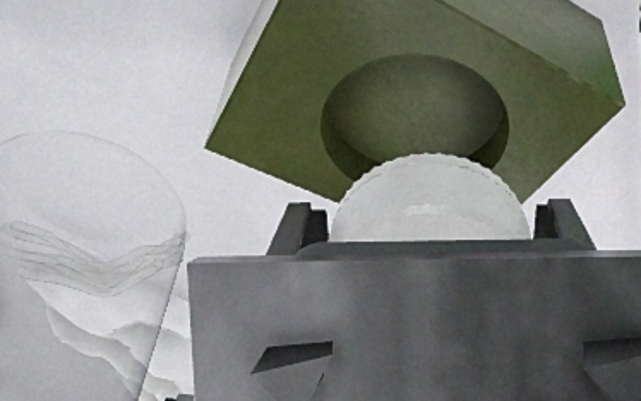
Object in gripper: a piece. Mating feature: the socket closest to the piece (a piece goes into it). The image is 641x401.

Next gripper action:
Tilt the piece's back end 14° further from the camera, pivoting on its leading end. Move the piece 3.4 mm to the left. Then push it straight in.

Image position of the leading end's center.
[429, 238]

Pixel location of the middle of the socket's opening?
[414, 133]

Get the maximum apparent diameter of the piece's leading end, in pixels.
195

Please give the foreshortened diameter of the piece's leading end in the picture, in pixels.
160

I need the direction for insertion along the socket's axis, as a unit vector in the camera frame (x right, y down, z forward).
[0.01, -0.75, 0.66]

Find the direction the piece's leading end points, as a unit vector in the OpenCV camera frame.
[-0.01, -0.57, 0.82]

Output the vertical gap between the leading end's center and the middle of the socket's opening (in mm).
30.6

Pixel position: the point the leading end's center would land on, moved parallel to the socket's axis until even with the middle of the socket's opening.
[429, 136]
